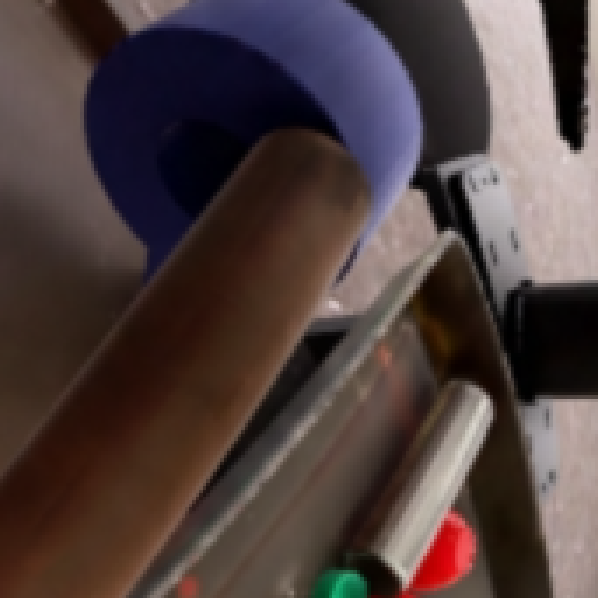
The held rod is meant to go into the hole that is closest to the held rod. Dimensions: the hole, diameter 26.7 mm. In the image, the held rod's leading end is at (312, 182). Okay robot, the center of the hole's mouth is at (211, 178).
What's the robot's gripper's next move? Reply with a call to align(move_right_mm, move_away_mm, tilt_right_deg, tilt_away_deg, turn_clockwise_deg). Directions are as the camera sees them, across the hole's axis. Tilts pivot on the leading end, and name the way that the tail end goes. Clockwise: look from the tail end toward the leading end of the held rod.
align(-14.0, 21.0, -5, 1, 0)
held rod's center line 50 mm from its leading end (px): (187, 365)
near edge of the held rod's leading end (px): (351, 147)
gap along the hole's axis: 3.2 mm
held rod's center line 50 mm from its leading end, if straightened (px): (163, 346)
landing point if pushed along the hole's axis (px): (319, 175)
